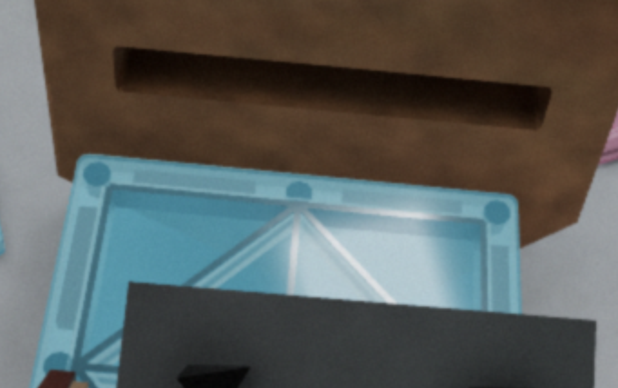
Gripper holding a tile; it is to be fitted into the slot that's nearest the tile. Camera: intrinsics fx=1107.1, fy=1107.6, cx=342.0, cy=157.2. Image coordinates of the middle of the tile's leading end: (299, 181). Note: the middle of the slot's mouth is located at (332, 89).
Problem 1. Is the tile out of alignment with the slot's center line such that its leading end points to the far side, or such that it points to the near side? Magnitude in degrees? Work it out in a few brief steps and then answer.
If it were straight, the tile would be seen about 46° from end-on
It's seen about 60° from end-on
Its rear end leans 60 - 46 = 14° to the far side, so its leading end points to the near side
Final answer: 14° to the near side
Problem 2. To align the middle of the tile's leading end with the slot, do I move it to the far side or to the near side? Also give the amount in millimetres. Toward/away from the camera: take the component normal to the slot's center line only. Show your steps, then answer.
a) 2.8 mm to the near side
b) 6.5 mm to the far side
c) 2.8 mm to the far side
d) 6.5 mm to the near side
Leading end at (299, 181), slot at (332, 89)
Gap along the axis ≈ 21.1 mm
Pushed straight in, it lands at (307, 98)
Its miss has a component of 11.3 px to the far side
Scale that way ≈ 4.06 px/mm
Offset = 11.3 / 4.06 = 2.8 mm
Final answer: a
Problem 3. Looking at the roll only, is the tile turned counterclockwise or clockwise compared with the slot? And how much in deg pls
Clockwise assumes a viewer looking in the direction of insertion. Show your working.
Across its leading end, its midline runs from (84, 160) to (510, 201)
Matched to the slot, that would run from (84, 162) to (511, 199)
So it's rolled about 1° clockwise
Final answer: 1° clockwise
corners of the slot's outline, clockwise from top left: (112, 45), (553, 87), (540, 130), (115, 91)
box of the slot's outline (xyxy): [112, 45, 553, 130]
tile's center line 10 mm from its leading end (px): (295, 232)
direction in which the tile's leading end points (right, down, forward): [0.06, -0.85, 0.53]
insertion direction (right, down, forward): [0.04, -0.71, 0.71]
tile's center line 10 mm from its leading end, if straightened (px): (295, 224)
